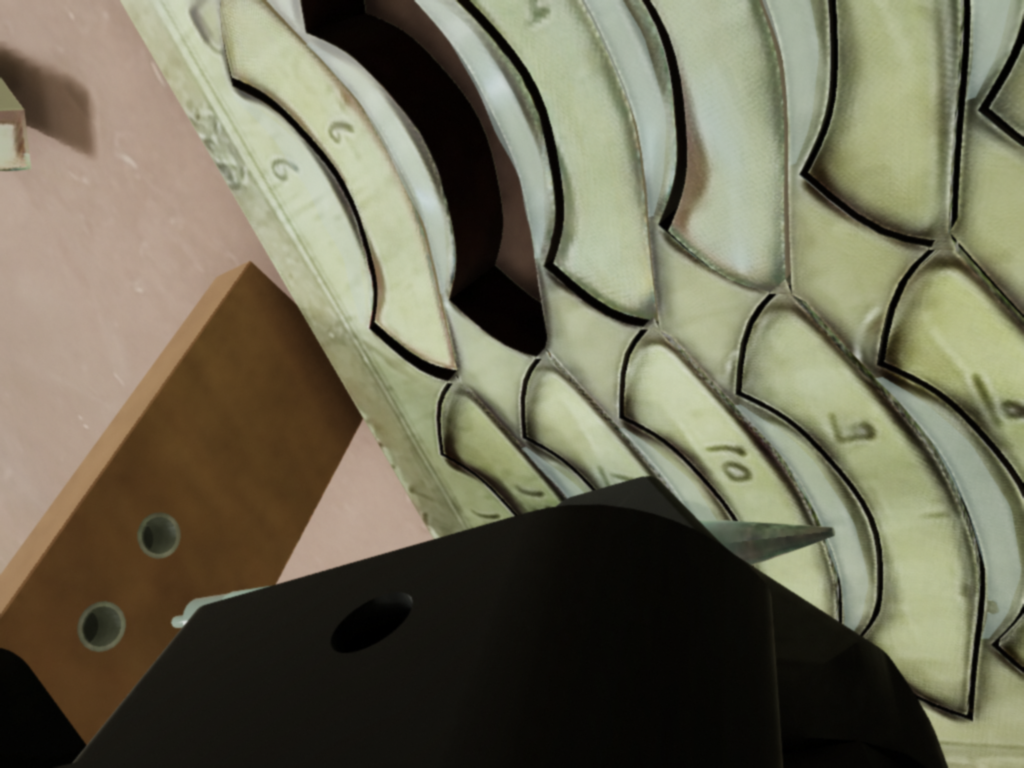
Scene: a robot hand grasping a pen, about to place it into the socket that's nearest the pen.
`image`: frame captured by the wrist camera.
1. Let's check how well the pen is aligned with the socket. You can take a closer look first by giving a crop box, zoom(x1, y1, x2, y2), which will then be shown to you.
zoom(0, 480, 220, 700)
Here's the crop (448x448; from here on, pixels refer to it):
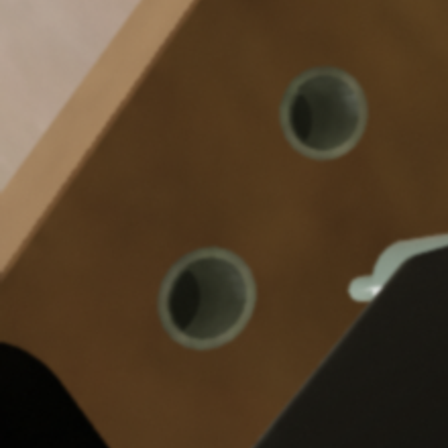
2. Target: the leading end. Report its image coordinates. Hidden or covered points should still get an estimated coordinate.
[353, 290]
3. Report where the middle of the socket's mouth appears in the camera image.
[207, 298]
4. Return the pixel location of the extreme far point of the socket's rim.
[246, 296]
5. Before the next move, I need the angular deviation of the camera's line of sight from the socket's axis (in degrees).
24.7
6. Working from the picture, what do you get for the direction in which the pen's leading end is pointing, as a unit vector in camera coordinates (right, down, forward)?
[-0.83, 0.22, 0.51]
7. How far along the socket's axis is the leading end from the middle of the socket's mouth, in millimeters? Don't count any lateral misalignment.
34.6 mm
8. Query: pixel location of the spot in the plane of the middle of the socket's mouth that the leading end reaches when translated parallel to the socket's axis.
[181, 298]
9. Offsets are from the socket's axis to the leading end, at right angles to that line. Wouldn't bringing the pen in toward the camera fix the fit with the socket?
No
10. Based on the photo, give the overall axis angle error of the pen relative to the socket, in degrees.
9.5
